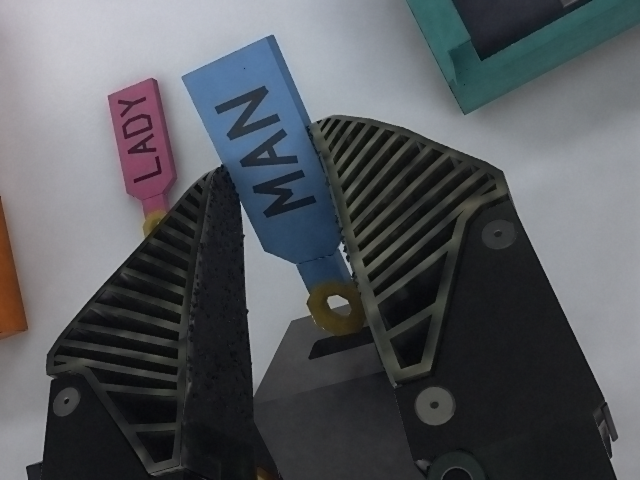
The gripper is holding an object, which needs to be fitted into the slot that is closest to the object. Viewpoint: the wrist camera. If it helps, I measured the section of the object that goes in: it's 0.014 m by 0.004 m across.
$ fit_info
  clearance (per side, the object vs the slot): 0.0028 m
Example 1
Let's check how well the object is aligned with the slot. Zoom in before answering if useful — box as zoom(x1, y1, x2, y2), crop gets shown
zoom(170, 70, 530, 430)
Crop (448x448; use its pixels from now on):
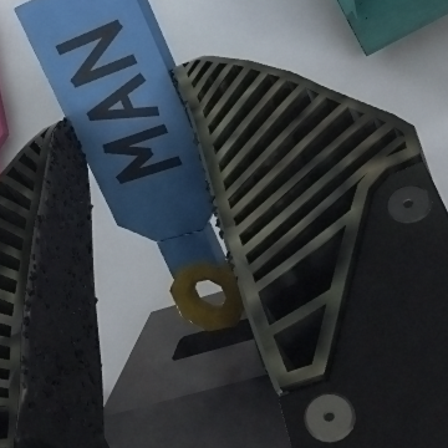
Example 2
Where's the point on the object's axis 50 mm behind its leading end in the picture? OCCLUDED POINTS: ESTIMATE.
(112, 77)
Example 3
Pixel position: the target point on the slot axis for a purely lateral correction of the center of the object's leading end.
(211, 316)
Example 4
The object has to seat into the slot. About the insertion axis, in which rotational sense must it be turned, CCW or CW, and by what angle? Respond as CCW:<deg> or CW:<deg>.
CCW:10
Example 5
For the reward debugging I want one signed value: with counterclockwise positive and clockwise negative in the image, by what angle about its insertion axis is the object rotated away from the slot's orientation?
-10°
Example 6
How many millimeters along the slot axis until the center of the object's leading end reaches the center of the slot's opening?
5 mm
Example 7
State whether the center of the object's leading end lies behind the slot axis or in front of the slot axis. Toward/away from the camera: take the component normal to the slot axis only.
In front
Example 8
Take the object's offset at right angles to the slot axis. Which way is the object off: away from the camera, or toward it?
toward
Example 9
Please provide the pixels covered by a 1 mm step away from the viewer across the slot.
2.1
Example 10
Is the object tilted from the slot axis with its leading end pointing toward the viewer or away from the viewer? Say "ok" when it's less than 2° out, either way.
ok
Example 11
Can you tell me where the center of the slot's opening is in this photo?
(220, 336)
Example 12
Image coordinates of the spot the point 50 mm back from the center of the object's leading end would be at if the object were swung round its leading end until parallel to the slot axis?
(116, 76)
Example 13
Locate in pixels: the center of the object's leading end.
(225, 324)
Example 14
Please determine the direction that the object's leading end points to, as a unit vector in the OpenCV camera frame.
[0.39, 0.88, 0.28]
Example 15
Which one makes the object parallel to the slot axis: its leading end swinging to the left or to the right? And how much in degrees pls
Left, 1°
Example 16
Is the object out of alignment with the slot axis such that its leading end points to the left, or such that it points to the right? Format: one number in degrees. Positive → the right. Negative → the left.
+1
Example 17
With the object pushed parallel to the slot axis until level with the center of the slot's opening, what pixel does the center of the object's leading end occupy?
(233, 344)
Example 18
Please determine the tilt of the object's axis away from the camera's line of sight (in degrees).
66°
